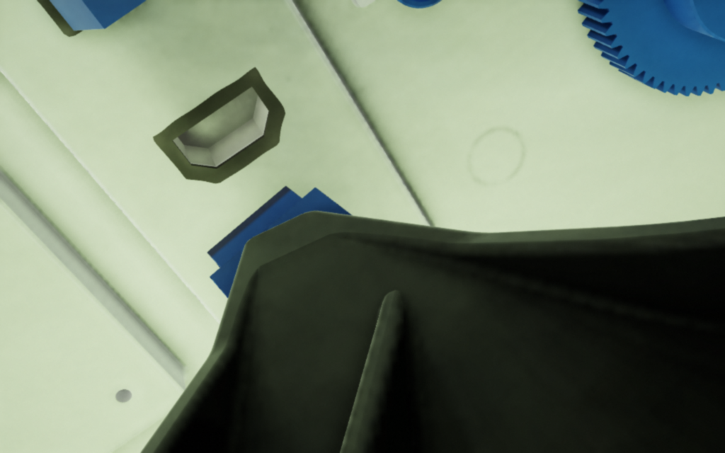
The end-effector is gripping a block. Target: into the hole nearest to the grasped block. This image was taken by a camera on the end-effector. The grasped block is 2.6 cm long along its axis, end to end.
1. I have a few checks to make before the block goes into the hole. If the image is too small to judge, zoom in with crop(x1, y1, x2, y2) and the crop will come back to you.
crop(100, 40, 410, 350)
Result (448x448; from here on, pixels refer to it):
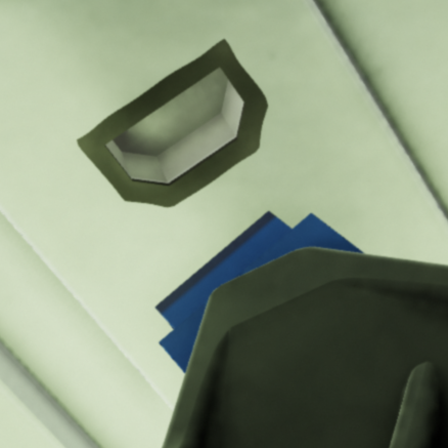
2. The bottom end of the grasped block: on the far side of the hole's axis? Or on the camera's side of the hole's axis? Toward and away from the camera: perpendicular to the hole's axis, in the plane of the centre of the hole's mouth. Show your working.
Leading end at (231, 282), hole at (183, 134)
Gap along the axis ≈ 31.8 mm
Pushed straight in, it lands at (184, 181)
Its miss has a component of 43.0 px away from the camera
Scale that way ≈ 6.9 px/mm
Offset = 43.0 / 6.9 = 6.2 mm
Final answer: far side
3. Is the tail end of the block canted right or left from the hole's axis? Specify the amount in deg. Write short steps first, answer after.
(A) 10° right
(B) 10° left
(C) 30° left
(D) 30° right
Leading end at (231, 282)
10 mm back along its center line: (265, 314)
If it were straight, that would be at (250, 322)
The difference has a component of 17.1 px right
At about 9.29 px/mm, that's 17.1 / 9.29 = 1.8 mm
Its tail end leans asin(1.8 / 10) = 10° that way, so its leading end points left
Final answer: A
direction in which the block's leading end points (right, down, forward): [-0.46, -0.34, 0.82]
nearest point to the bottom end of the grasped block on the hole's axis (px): (230, 228)
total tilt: 11°
